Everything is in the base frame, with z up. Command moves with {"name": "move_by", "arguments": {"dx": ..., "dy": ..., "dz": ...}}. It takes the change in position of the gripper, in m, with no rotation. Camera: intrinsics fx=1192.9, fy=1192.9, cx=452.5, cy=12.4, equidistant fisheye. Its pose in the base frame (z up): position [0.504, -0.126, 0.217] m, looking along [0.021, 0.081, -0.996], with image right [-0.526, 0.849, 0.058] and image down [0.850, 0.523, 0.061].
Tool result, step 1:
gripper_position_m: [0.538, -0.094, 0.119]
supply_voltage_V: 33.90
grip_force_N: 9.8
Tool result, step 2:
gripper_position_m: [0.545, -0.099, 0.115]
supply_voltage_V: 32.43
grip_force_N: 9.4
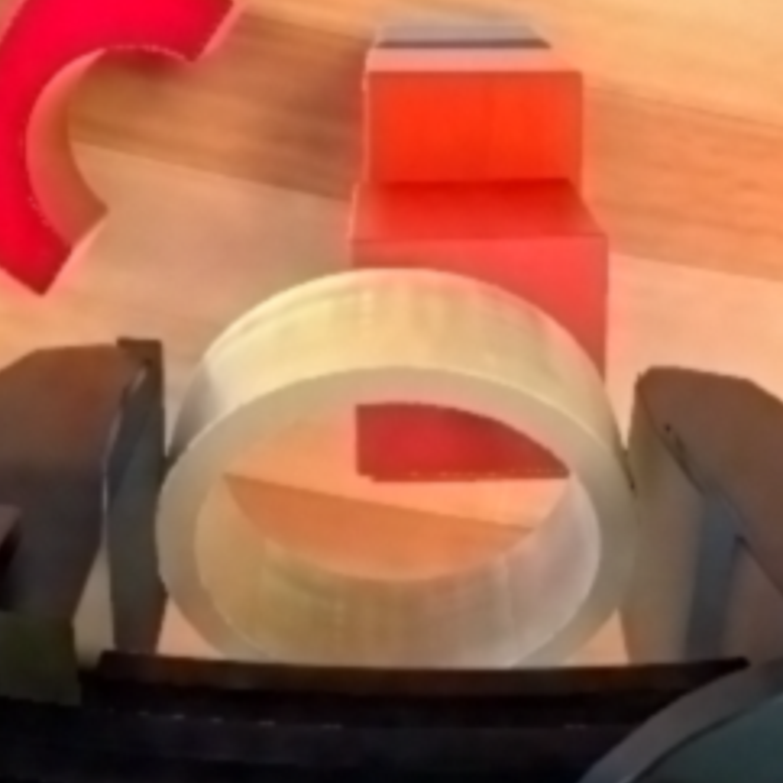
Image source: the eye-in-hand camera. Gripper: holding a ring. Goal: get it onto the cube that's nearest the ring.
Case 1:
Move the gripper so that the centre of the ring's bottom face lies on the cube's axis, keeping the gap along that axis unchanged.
{"name": "move_by", "arguments": {"dx": -0.005, "dy": 0.008, "dz": 0.000}}
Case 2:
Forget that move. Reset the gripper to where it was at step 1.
{"name": "move_by", "arguments": {"dx": -0.007, "dy": 0.005, "dz": 0.004}}
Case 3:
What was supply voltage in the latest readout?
32.43 V
